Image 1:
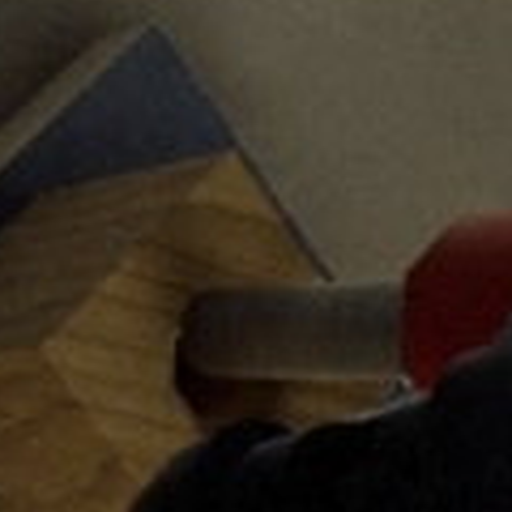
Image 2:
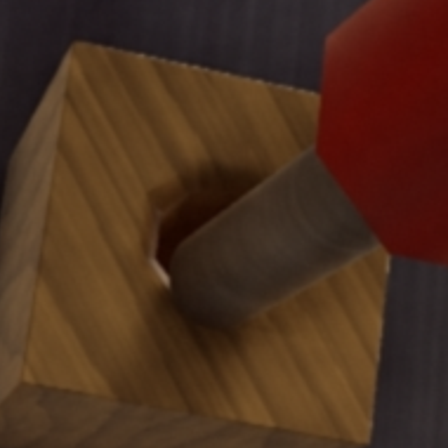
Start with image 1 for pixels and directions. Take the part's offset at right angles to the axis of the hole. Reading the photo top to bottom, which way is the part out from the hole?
Toward the top
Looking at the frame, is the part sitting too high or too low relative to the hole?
Too high
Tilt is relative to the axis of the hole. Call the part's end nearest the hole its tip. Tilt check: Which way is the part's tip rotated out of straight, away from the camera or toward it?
The tip is rotated 3.8° away from the camera.
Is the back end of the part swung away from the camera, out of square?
No
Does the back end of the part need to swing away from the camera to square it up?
Yes
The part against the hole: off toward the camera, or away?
toward the camera
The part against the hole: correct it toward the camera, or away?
away
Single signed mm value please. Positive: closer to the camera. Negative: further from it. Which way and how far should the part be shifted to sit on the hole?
-1.8
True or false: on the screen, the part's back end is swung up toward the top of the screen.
False
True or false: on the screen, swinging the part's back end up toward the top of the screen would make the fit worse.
False
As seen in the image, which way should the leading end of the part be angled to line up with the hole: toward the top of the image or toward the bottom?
bottom
